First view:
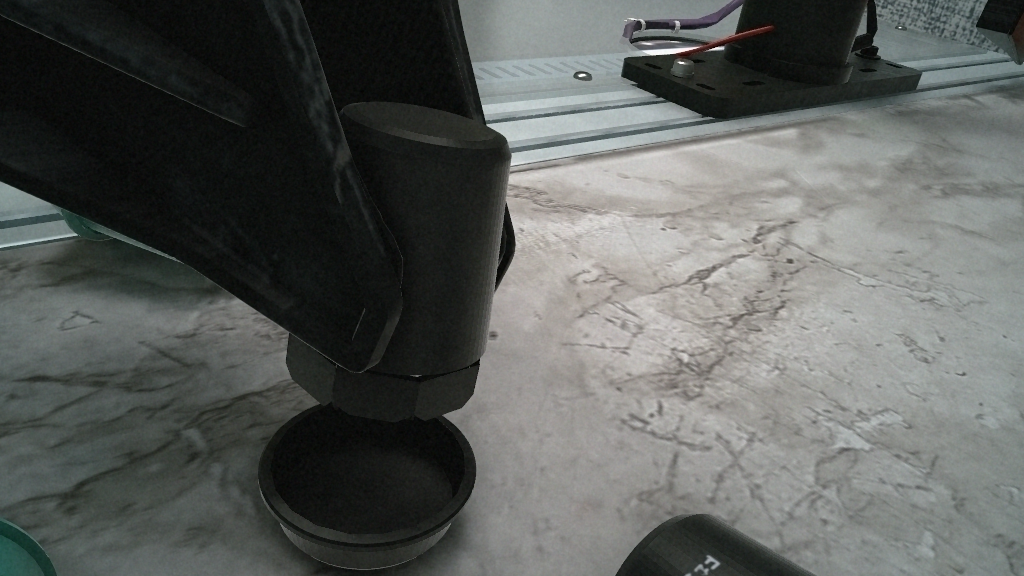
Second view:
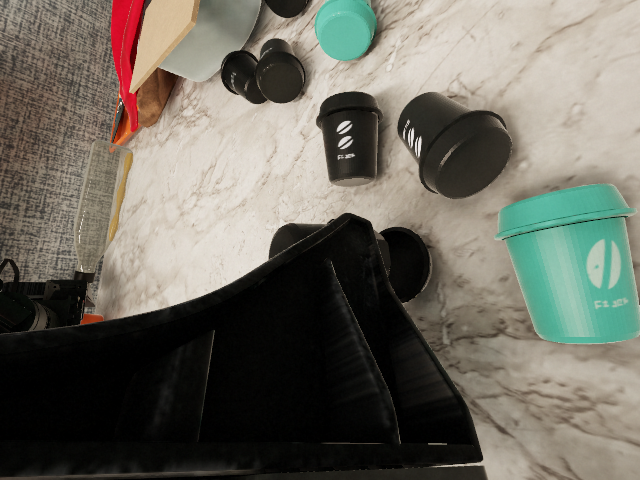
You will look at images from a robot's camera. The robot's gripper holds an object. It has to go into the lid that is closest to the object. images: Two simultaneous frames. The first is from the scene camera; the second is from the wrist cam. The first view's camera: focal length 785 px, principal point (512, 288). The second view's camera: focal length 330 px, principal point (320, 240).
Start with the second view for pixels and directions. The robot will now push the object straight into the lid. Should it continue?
Not yet. Swing the object's tail end 5 deg toward the top of the picture and 8 deg to the near side, pivoting on its leading end. Shift the object 1.1 mm toward the top of the picture and 1.9 mm to the near side. Then push it straight in.
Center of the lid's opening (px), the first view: (370, 460)
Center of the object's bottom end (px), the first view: (384, 370)
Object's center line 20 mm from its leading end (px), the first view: (403, 256)
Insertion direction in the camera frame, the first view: [-0.13, 0.86, 0.50]
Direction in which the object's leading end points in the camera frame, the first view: [-0.21, 0.91, 0.37]
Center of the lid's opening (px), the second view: (392, 264)
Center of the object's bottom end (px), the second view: (364, 262)
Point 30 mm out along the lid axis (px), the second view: (350, 256)
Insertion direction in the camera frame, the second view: [0.71, 0.16, 0.69]
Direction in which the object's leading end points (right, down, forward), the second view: [0.81, 0.08, 0.58]
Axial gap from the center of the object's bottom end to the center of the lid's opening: 17.9 mm
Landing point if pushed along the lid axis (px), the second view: (388, 266)
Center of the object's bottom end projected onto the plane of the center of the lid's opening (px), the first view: (379, 454)
